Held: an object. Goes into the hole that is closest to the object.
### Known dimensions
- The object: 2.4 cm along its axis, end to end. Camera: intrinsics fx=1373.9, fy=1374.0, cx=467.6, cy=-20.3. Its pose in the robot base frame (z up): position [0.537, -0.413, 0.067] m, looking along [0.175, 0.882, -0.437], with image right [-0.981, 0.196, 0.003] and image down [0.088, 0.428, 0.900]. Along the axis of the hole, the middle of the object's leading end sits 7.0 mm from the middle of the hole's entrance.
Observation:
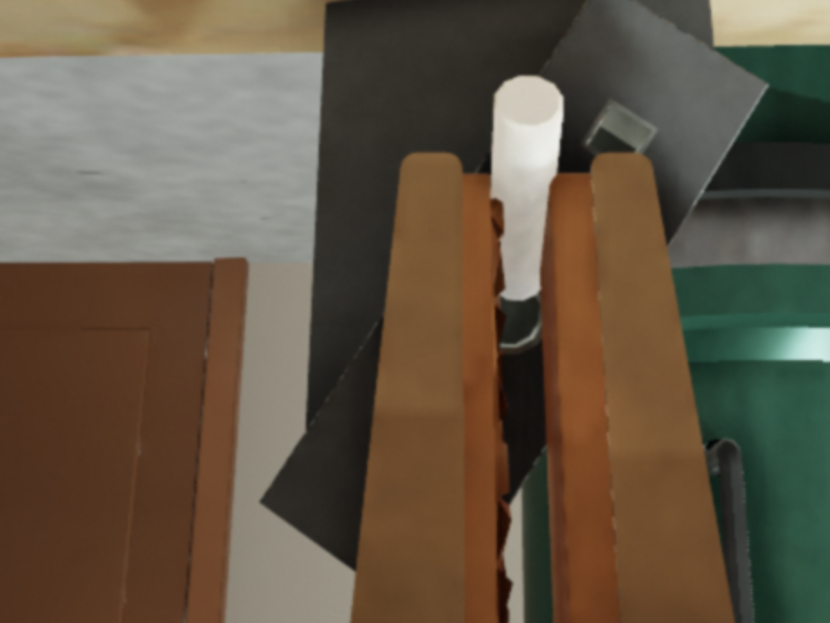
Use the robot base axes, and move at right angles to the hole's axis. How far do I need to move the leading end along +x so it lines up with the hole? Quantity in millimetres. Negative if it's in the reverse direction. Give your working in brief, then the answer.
Move right ≈ -0.6 mm, along [-0.98, 0.18, 0.01]
Move down in the image ≈ 2.7 mm, along [0.04, 0.21, 0.98]
x: -0.6 × -0.98 + 2.7 × 0.04 = 0.7 mm
Answer: 0.7
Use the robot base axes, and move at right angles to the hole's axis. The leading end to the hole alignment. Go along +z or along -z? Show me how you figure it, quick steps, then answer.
Move right ≈ -0.6 mm, along [-0.98, 0.18, 0.01]
Move down in the image ≈ 2.7 mm, along [0.04, 0.21, 0.98]
z: -0.6 × 0.01 + 2.7 × 0.98 = 2.6 mm
Answer: +z
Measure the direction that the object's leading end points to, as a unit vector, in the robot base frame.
[0.20, 0.94, 0.27]
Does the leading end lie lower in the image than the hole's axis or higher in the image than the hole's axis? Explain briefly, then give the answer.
Leading end at [516, 275], hole at [508, 310]
Gap along the axis ≈ 7.0 mm
Pushed straight in, it lands at [515, 278]
Its miss has a component of 32.8 px up in the image
Scale that way ≈ 12.08 px/mm
Offset = 32.8 / 12.08 = 2.7 mm
Answer: Higher
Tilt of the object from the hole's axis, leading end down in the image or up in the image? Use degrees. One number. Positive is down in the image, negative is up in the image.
28
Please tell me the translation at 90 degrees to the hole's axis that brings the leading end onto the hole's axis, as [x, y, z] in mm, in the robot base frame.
[0.7, 0.5, 2.7]
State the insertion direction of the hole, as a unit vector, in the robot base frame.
[0.17, 0.96, -0.21]
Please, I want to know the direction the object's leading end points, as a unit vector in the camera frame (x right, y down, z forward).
[-0.01, 0.66, 0.75]
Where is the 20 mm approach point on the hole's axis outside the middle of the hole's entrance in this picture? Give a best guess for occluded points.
[510, 310]
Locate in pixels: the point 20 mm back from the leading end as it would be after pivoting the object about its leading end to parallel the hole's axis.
[519, 267]
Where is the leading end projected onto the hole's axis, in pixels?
[509, 310]
